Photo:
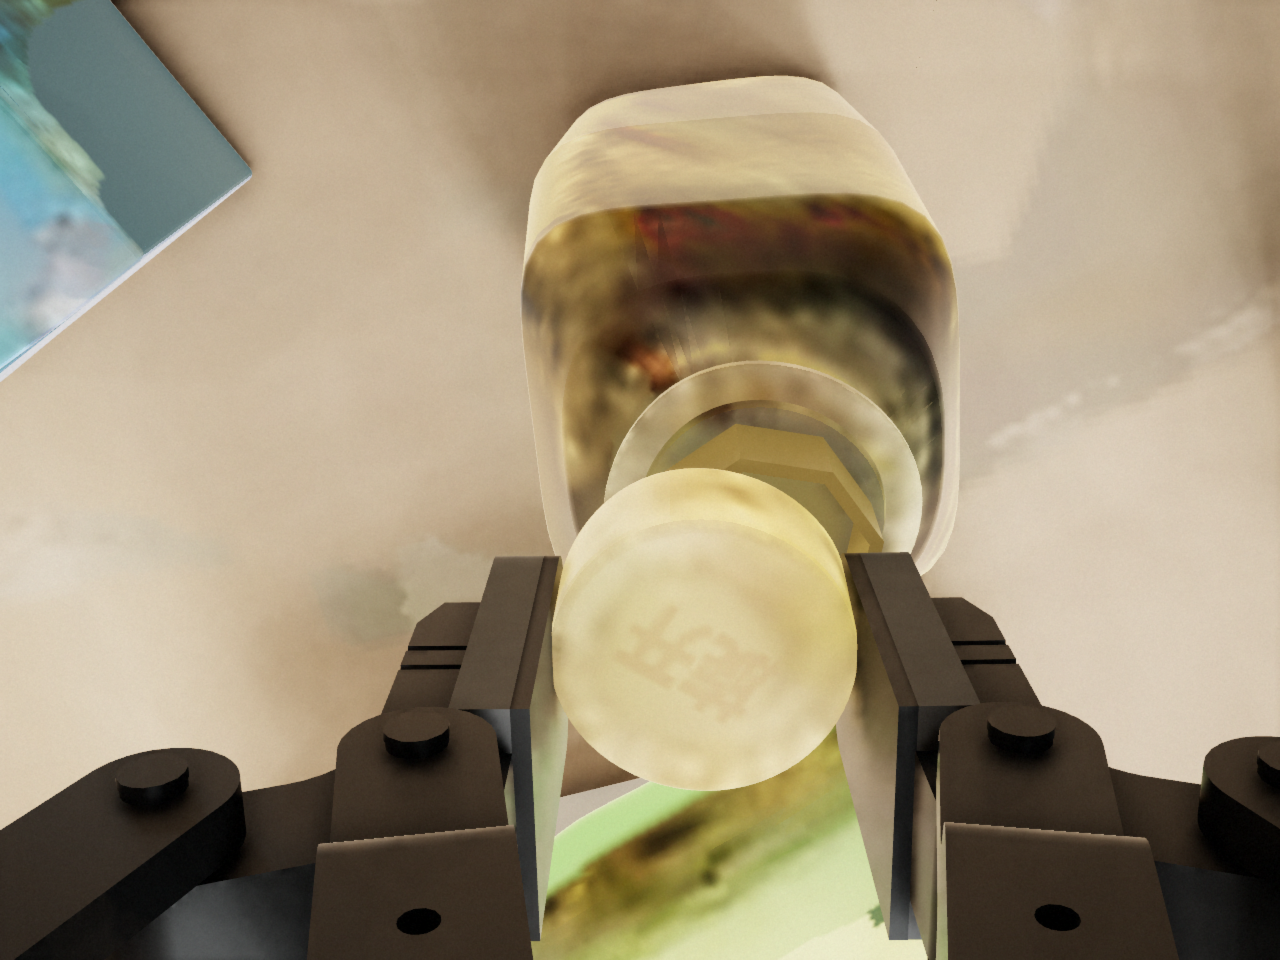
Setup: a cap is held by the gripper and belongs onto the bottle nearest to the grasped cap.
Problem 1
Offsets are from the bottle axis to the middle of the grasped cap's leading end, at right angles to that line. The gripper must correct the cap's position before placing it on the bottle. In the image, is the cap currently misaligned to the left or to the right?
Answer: To the left
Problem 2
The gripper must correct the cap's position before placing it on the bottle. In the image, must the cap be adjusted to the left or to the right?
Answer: To the right
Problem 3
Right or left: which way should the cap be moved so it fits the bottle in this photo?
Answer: right
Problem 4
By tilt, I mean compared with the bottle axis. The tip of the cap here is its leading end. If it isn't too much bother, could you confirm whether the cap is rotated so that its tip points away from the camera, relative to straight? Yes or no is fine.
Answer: Yes
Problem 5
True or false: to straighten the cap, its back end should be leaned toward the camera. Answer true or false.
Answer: false
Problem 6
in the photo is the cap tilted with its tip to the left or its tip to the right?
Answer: left
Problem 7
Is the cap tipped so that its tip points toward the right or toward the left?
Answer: Its tip points toward the left.
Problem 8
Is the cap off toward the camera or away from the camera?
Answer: away from the camera
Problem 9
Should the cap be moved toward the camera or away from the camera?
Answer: toward the camera
